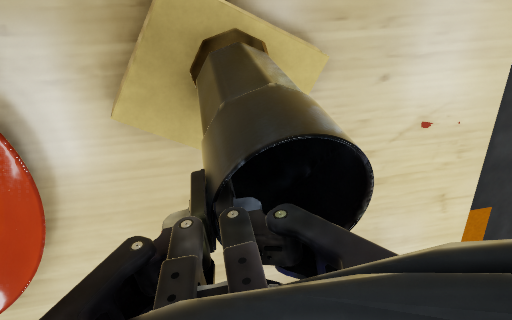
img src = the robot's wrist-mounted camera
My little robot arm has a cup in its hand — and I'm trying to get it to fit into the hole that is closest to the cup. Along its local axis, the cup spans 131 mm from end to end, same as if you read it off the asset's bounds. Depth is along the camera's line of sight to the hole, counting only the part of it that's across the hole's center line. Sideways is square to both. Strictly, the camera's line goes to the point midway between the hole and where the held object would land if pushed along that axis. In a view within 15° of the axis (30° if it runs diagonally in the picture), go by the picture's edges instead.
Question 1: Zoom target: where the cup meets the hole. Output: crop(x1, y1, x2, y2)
crop(50, 0, 350, 300)
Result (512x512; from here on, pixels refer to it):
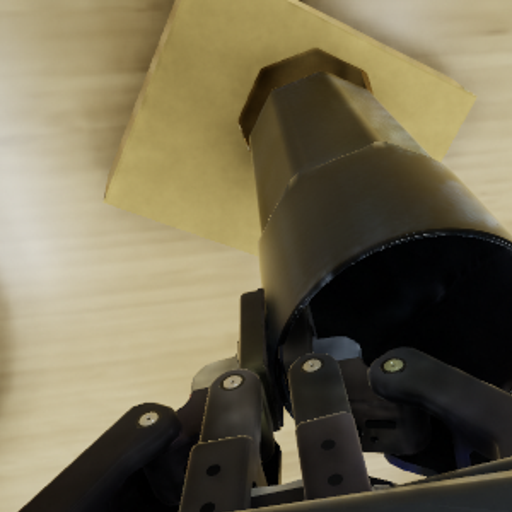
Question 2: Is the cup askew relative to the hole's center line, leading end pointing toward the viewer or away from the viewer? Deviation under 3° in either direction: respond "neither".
toward
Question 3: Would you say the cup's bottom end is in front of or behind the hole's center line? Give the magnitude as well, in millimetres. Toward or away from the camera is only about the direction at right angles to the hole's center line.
behind, 3.9 mm
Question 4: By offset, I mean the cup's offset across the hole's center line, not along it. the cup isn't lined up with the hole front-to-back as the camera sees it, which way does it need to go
forward, toward the camera
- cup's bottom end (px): (316, 135)
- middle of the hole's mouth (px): (311, 122)
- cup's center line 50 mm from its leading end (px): (345, 197)
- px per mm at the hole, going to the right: 2.5
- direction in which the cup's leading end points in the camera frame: [-0.24, -0.58, 0.78]
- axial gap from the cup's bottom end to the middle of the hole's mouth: 4.3 mm
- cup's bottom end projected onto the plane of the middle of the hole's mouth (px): (314, 132)
